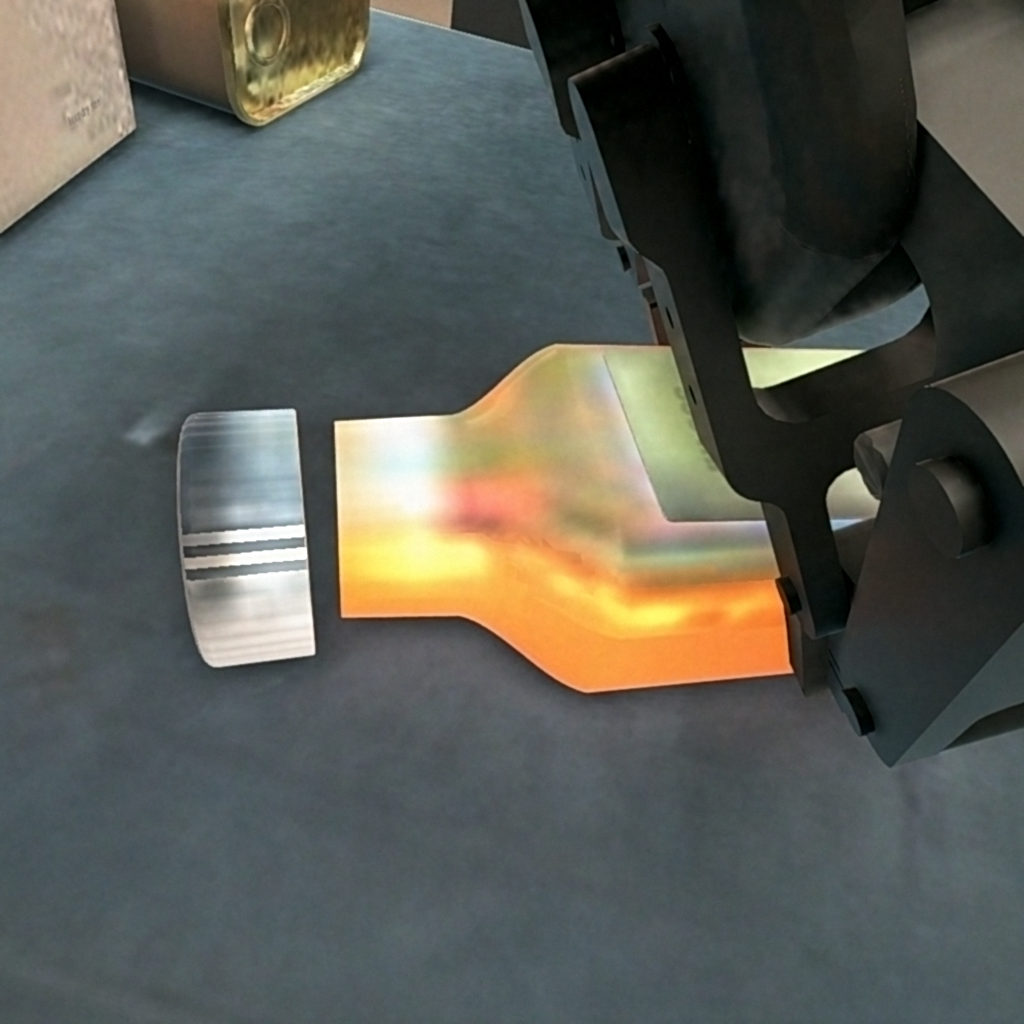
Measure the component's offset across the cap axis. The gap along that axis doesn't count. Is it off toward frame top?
Yes
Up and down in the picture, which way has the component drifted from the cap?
Up
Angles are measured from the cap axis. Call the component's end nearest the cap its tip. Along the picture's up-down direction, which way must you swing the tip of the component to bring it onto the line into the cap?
Downward
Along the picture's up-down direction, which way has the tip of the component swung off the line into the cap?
Upward
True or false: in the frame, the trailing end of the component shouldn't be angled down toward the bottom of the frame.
True
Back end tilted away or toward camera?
toward
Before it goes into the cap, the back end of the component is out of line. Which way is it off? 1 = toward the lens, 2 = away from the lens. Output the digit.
1
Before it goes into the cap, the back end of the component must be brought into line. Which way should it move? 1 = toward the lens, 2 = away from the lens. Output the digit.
2
